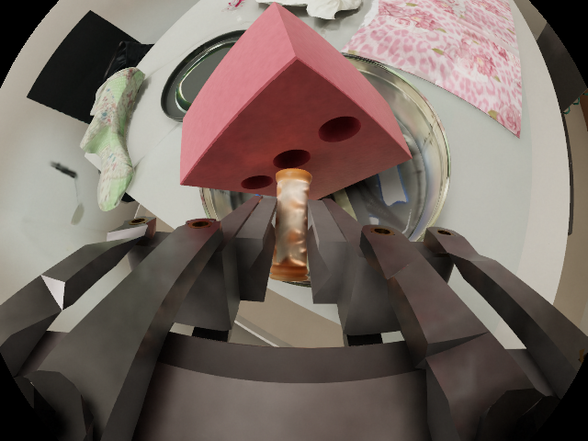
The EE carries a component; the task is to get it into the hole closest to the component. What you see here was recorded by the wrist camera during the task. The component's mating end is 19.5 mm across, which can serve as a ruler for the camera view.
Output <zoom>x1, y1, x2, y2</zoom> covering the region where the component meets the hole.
<zoom>240, 110, 420, 290</zoom>
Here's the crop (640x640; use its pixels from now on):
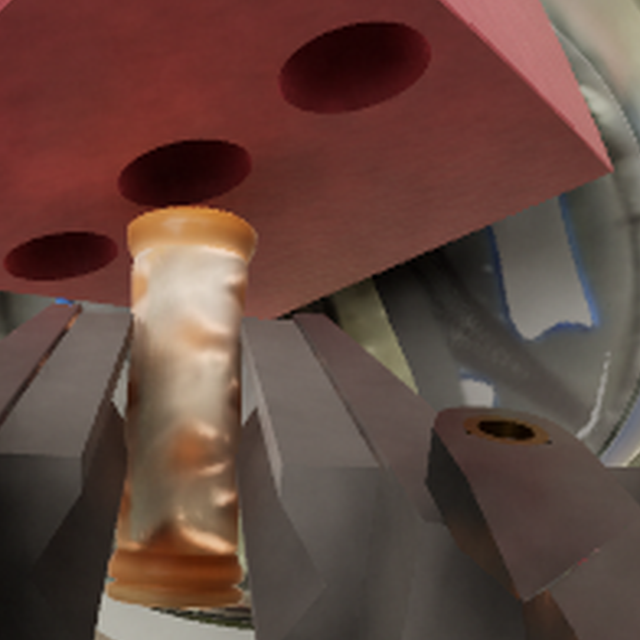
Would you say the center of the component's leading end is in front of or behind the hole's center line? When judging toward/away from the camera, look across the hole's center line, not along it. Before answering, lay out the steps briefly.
Leading end at x=192, y=229, hole at x=185, y=175
Gap along the axis ≈ 6.0 mm
Pushed straight in, it lands at x=185, y=195
Its miss has a component of 19.3 px away from the viewer
Scale that way ≈ 2.99 px/mm
Offset = 19.3 / 2.99 = 6.5 mm
Answer: Behind
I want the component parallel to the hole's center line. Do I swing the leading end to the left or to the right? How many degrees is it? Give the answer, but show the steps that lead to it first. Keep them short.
Leading end at x=192, y=229
50 mm back along its center line: x=176, y=564
If it were straight, that would be at x=256, y=559
The difference has a component of 80.6 px to the left
At about 7.1 px/mm, that's 80.6 / 7.1 = 11.4 mm
Its rear end leans asin(11.4 / 50) = 13° that way, so its leading end points to the right
Answer: 13° left
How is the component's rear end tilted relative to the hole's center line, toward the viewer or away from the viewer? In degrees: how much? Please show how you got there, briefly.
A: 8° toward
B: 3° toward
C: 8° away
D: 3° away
If it were straight, the component would be seen about 66° from end-on
It's seen about 69° from end-on
Its rear end leans 69 - 66 = 3° away from the viewer, so its leading end points toward the viewer
Answer: D
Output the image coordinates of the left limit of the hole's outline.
x=117, y=189
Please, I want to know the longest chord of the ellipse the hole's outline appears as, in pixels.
137
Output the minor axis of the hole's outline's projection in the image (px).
64
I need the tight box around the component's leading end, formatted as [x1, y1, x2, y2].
[128, 205, 256, 250]
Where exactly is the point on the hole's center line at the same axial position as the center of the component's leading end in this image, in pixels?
x=192, y=211
